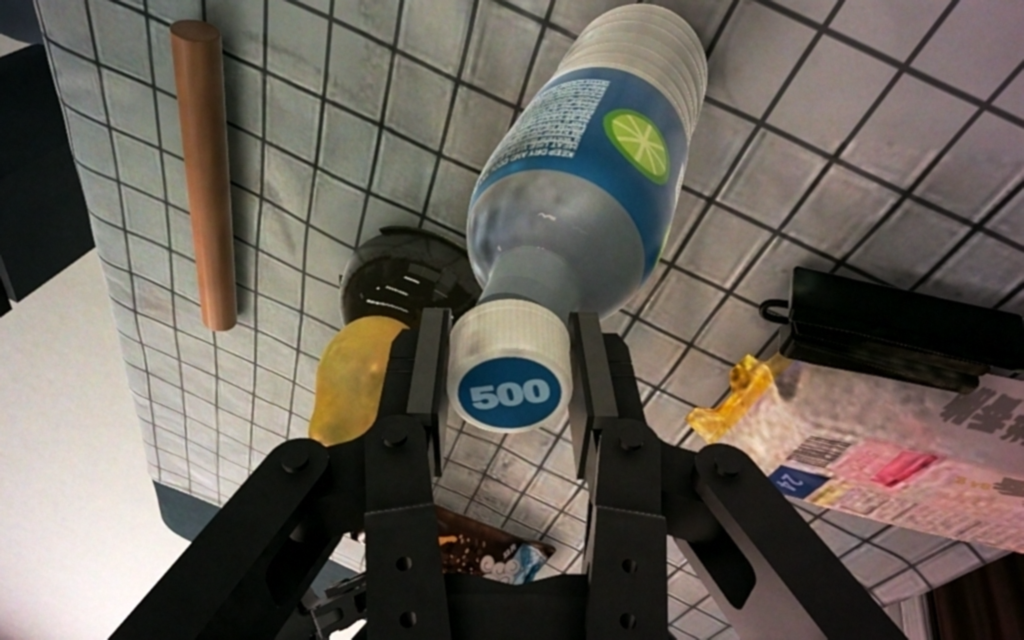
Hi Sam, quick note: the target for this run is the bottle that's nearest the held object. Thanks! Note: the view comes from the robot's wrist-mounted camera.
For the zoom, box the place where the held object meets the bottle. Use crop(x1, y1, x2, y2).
crop(430, 240, 610, 420)
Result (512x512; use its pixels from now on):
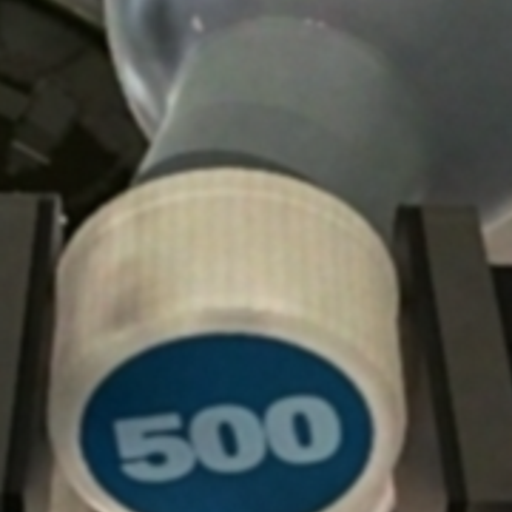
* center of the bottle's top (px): [244, 256]
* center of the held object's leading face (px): [225, 301]
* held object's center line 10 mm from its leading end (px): [226, 379]
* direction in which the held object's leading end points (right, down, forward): [-0.01, -0.65, 0.76]
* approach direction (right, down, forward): [0.31, -0.63, 0.71]
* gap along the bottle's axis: 6.3 mm
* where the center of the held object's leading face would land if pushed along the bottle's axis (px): [246, 257]
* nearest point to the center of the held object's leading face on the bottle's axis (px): [223, 300]

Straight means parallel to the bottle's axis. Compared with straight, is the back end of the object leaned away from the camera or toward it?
Toward the camera

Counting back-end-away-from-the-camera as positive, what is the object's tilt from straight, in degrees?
-6.9 degrees

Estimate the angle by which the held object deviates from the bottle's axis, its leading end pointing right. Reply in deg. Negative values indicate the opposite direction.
-17.1

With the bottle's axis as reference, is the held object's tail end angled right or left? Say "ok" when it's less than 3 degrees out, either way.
right
